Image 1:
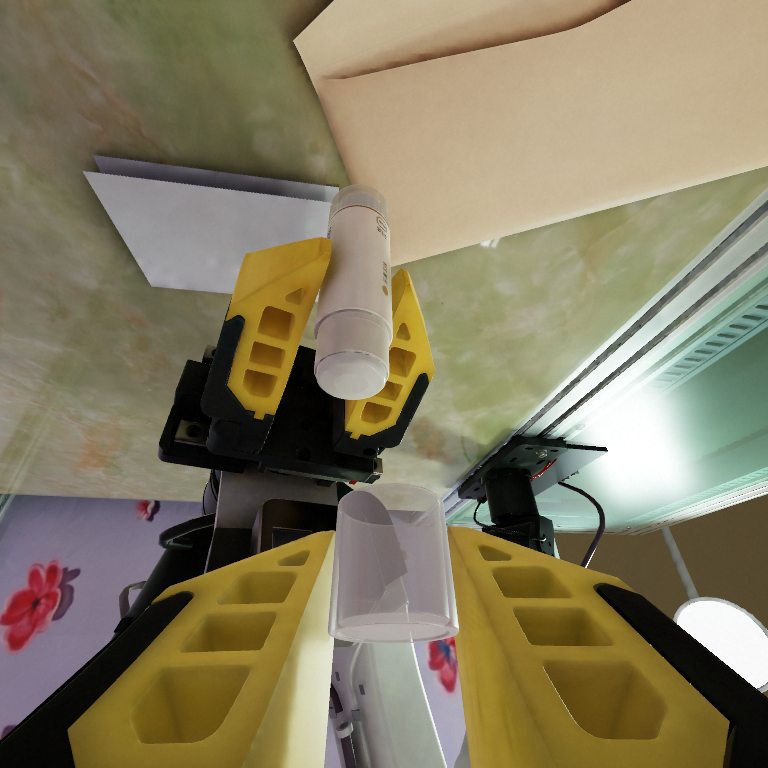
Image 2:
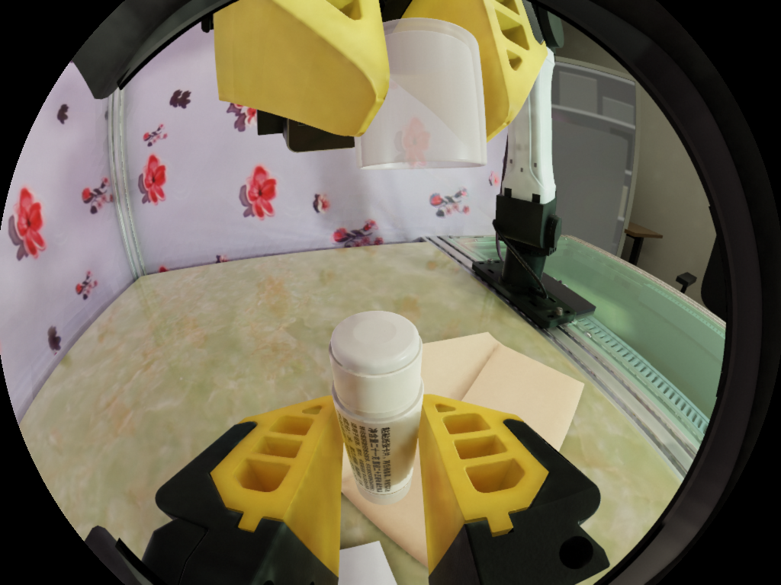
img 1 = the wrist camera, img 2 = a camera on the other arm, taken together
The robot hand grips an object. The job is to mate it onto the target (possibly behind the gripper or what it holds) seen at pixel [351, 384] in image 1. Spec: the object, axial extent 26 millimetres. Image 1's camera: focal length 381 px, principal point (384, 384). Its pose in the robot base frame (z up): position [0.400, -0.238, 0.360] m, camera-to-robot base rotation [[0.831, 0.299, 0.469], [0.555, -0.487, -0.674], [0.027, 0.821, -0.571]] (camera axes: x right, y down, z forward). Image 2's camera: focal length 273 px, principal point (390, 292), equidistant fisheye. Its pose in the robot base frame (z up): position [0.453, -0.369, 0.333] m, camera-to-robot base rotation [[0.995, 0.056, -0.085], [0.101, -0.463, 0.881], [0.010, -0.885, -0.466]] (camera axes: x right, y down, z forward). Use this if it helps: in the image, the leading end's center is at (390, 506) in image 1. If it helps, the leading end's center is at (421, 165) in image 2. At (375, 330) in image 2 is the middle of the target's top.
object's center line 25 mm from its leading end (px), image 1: (393, 627)
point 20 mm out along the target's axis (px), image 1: (350, 446)
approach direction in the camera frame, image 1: [-0.03, -0.82, 0.57]
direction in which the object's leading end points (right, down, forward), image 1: [-0.01, -0.76, 0.65]
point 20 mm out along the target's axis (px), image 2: (373, 246)
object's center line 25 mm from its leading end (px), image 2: (414, 53)
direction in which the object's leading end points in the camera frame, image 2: [0.06, 0.92, 0.39]
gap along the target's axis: 3.58 cm
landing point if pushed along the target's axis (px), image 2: (414, 320)
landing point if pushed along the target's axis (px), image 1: (386, 384)
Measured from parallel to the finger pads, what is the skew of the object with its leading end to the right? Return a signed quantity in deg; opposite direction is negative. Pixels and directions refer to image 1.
0.1
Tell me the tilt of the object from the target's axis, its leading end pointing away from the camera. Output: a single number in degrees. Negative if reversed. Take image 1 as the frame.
5.9
